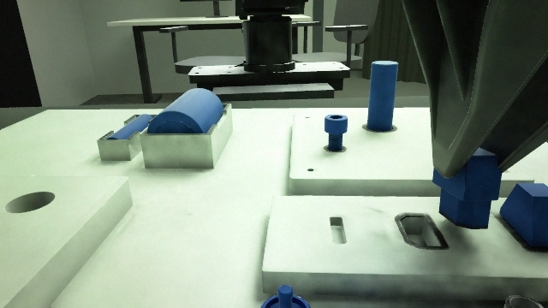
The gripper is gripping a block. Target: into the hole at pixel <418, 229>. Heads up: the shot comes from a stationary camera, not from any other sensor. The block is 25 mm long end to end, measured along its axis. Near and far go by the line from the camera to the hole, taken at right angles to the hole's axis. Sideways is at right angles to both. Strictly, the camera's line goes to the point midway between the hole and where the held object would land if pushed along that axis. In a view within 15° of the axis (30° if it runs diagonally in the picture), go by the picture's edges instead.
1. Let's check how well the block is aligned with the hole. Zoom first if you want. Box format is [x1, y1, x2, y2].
[328, 88, 548, 308]
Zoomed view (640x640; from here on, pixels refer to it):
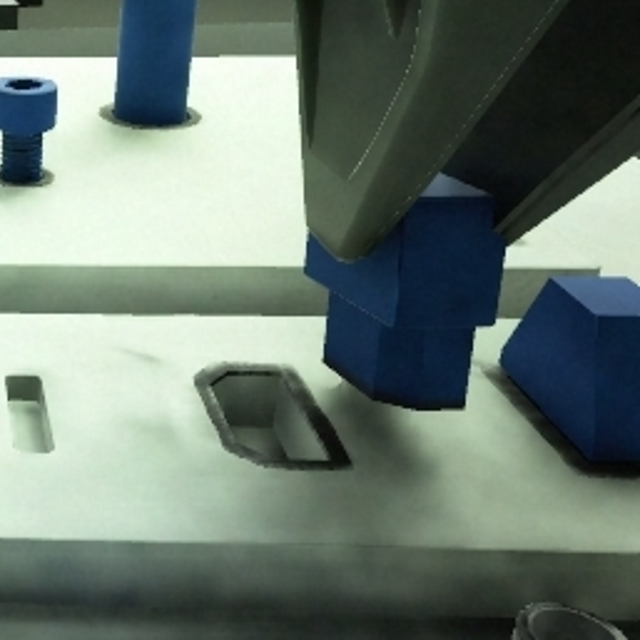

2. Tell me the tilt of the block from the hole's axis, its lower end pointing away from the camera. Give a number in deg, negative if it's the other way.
-9.3

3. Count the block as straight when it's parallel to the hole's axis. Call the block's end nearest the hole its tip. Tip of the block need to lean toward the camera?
No

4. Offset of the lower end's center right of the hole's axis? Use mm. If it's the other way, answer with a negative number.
12.4

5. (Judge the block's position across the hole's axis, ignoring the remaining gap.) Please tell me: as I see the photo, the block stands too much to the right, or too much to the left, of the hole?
Too much to the right

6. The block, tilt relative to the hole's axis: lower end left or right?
right

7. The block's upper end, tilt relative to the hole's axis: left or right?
left

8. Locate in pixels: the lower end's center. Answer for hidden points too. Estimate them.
(382, 379)

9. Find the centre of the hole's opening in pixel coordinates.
(263, 412)

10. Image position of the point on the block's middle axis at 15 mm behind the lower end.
(396, 260)

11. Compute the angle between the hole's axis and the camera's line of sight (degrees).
58.4°

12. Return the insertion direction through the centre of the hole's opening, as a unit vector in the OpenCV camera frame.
[0.02, 0.93, 0.38]

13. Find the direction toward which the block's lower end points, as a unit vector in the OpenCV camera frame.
[0.00, 0.98, 0.22]

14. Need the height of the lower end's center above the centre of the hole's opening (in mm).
4.8 mm

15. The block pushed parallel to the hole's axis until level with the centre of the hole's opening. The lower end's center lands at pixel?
(376, 413)
